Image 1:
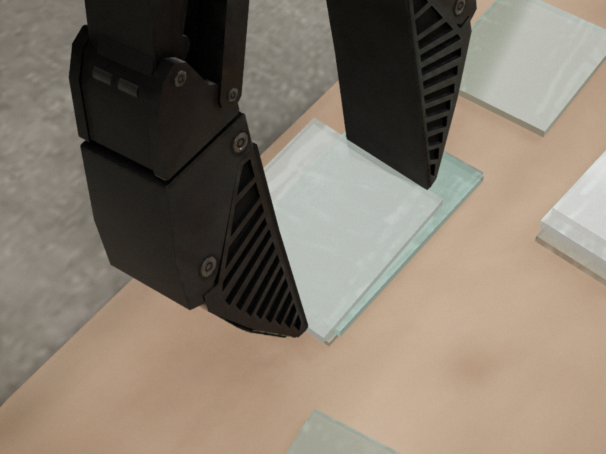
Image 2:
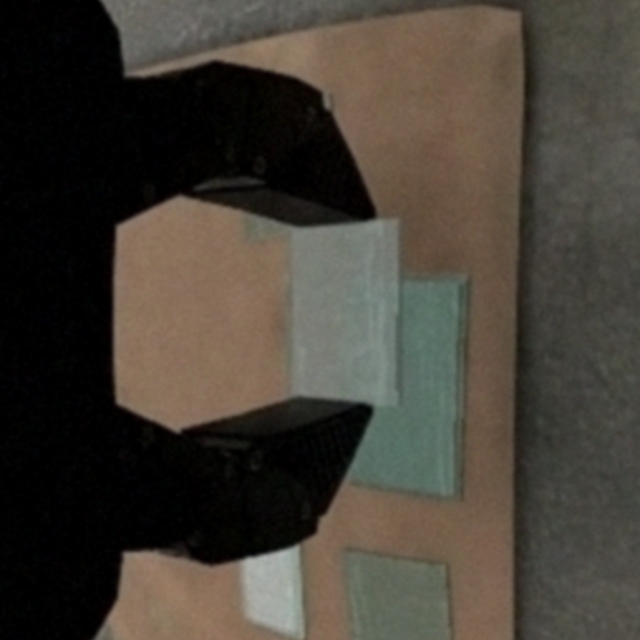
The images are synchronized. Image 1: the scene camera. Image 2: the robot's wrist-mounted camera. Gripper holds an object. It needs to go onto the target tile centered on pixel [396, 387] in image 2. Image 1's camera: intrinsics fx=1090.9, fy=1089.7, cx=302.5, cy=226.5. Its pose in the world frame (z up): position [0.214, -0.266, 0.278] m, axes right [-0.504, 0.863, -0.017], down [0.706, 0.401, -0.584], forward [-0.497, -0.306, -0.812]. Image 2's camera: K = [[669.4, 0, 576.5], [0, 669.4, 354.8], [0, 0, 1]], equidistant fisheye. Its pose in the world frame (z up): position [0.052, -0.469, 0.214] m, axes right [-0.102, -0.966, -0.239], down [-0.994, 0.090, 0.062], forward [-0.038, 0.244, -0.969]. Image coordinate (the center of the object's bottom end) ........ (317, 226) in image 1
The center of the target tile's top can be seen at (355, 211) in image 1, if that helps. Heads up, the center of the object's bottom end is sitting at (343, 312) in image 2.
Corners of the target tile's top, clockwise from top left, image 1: (220, 249), (368, 106), (485, 174), (340, 333)
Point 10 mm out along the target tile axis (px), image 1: (356, 191)
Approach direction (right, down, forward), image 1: [0.02, 0.58, 0.81]
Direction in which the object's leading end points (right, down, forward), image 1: [-0.05, 0.55, 0.84]
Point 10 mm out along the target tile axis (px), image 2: (381, 390)
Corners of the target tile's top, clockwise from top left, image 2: (344, 279), (460, 282), (453, 498), (342, 480)
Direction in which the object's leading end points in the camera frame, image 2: [0.31, -0.06, 0.95]
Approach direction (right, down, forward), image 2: [0.24, -0.06, 0.97]
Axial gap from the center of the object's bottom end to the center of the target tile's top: 24.6 mm
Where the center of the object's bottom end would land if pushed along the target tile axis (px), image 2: (383, 311)
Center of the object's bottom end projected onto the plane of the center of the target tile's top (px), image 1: (318, 276)

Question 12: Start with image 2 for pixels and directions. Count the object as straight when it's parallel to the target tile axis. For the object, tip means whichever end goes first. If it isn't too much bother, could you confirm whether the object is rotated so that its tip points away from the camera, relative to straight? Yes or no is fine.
No

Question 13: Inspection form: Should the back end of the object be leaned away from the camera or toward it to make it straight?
The back end should be leaned 4° toward the camera.

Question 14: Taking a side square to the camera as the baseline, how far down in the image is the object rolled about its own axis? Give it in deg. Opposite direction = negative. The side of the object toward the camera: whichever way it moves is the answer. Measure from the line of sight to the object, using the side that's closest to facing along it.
+1

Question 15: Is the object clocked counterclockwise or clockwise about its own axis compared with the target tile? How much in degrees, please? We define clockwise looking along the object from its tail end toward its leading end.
2° counterclockwise

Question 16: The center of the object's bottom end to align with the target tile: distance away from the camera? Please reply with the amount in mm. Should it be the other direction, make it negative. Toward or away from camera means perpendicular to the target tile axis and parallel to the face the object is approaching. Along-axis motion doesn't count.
-1.9
